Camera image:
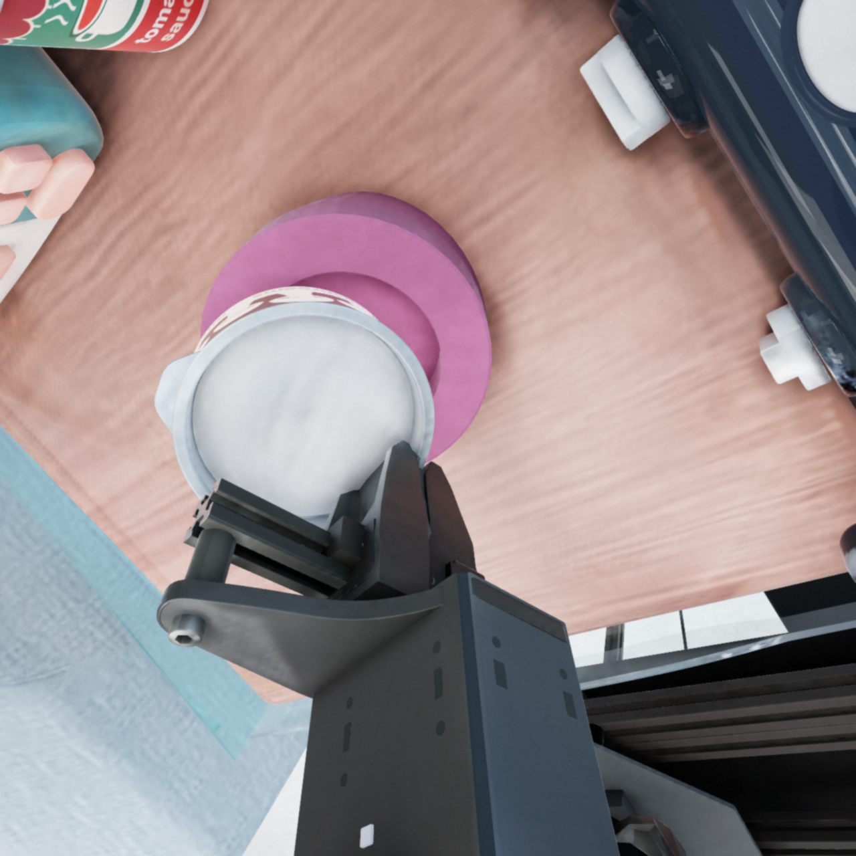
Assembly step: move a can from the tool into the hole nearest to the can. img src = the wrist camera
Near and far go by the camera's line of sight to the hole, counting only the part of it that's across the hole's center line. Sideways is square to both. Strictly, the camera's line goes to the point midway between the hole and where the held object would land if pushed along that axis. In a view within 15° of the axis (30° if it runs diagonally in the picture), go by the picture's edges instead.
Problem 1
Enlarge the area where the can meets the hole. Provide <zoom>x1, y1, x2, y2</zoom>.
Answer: <zoom>70, 110, 580, 620</zoom>
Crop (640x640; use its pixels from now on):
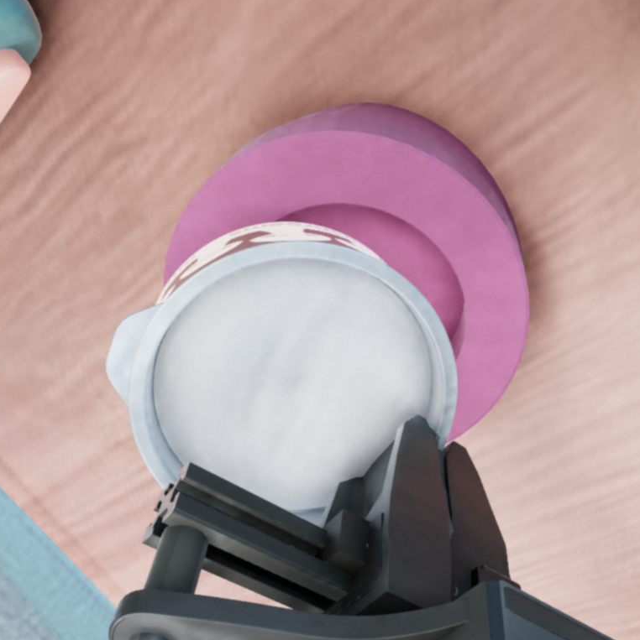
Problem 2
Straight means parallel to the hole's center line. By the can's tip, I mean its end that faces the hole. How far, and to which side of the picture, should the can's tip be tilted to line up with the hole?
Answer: 11° to the right
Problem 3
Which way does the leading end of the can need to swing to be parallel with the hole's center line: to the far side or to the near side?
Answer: Near side
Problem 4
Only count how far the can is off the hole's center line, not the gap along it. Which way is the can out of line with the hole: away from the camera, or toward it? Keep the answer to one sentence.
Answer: It is out of line toward the camera.
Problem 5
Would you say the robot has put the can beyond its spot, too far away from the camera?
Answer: No
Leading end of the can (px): [290, 357]
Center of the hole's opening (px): [347, 319]
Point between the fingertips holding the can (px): [411, 455]
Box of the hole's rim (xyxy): [229, 203, 466, 418]
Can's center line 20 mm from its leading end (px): [296, 383]
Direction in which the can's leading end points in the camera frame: [-0.26, -0.35, 0.90]
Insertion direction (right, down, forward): [0.00, -0.52, 0.85]
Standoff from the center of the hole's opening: 33.0 mm
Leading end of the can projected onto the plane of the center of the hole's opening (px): [311, 302]
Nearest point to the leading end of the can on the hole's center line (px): [332, 376]
